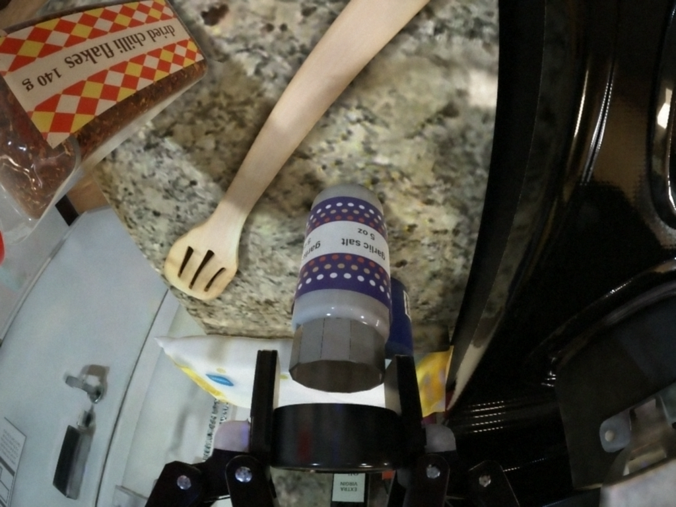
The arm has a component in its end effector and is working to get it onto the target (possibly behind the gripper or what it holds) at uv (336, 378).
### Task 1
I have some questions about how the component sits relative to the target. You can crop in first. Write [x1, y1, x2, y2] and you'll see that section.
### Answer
[200, 307, 400, 507]
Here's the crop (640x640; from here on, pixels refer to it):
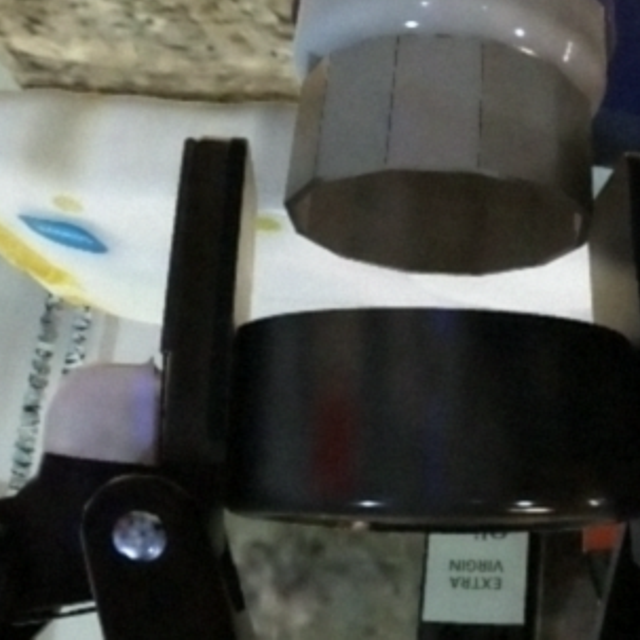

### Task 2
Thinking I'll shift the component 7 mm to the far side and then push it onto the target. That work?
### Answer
Not yet. Tilt the component's back end 4.7 degrees left, pivoting on its leading end. Then make that move, and slide it straight on.
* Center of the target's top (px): (437, 228)
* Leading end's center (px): (428, 347)
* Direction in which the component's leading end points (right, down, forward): [-0.02, -0.73, 0.68]
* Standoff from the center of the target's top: 18 mm
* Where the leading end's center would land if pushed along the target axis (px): (437, 207)
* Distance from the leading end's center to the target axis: 7 mm
